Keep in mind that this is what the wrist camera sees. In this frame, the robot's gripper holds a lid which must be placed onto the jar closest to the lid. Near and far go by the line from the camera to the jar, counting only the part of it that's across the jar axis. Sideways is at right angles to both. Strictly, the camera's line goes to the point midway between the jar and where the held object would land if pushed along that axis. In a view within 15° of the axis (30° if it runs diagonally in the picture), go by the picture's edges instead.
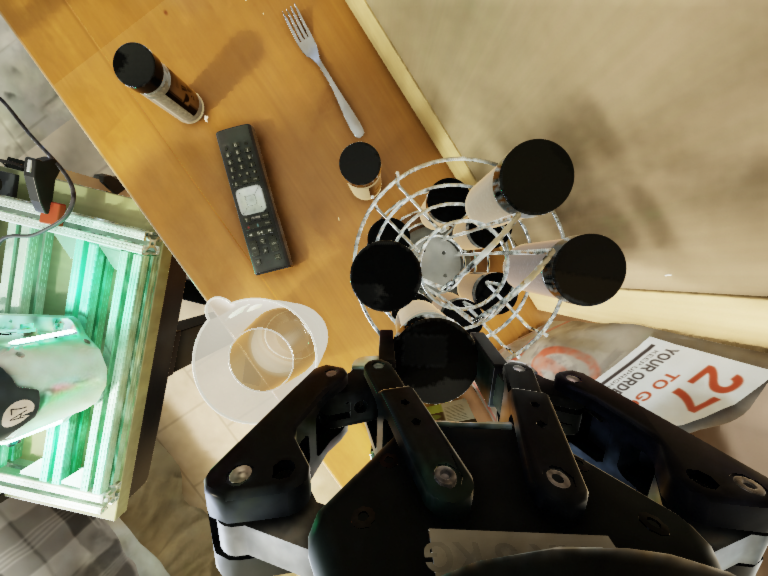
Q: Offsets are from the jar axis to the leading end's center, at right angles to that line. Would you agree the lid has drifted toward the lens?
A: Yes
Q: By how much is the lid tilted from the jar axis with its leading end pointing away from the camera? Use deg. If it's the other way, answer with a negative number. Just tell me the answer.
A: 0
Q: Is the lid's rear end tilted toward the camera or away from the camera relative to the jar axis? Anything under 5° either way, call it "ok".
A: ok
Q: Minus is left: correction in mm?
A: 2.1 mm
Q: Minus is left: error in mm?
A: -2.1 mm
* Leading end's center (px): (431, 354)
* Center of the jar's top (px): (429, 342)
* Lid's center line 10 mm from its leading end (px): (434, 360)
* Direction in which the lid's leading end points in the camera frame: [0.02, -0.08, 1.00]
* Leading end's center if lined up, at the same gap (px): (439, 362)
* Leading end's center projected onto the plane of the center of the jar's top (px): (422, 336)
